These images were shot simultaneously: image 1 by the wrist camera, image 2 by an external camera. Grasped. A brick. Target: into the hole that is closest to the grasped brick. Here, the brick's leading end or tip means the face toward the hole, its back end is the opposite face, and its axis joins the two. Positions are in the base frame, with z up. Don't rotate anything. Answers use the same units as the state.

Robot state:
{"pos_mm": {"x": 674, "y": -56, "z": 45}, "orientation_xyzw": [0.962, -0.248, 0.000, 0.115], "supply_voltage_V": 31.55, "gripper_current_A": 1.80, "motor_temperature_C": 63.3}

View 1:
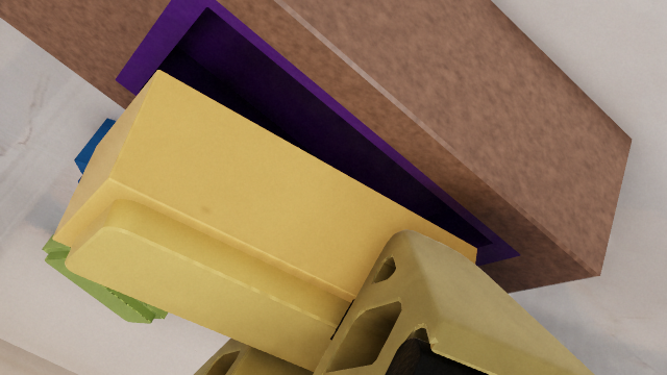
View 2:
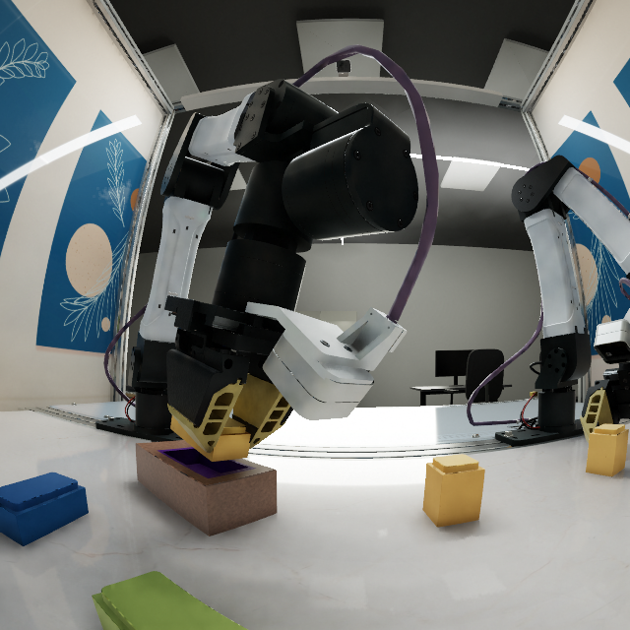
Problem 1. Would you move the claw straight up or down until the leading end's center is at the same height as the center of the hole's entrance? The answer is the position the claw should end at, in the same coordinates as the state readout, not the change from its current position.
{"x": 674, "y": -56, "z": 33}
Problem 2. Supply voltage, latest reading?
31.55 V
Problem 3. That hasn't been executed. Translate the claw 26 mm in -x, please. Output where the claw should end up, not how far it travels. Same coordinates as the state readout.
{"x": 648, "y": -56, "z": 45}
